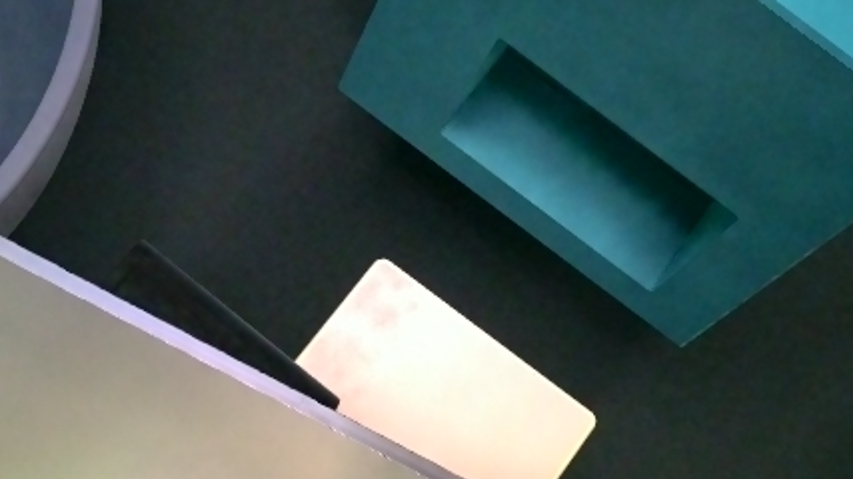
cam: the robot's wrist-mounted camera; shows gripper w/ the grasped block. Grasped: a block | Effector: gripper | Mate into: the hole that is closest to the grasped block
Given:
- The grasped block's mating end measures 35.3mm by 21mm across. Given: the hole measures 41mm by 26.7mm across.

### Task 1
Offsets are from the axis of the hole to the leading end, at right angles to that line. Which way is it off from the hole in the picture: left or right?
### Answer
Right

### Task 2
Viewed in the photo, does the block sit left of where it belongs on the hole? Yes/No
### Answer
No

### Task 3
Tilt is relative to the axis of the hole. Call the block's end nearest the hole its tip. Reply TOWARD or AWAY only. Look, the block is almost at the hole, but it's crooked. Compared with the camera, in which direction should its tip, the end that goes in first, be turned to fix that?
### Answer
AWAY

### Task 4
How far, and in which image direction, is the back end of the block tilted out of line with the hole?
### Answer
2° to the left

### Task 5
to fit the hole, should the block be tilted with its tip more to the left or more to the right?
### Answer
left
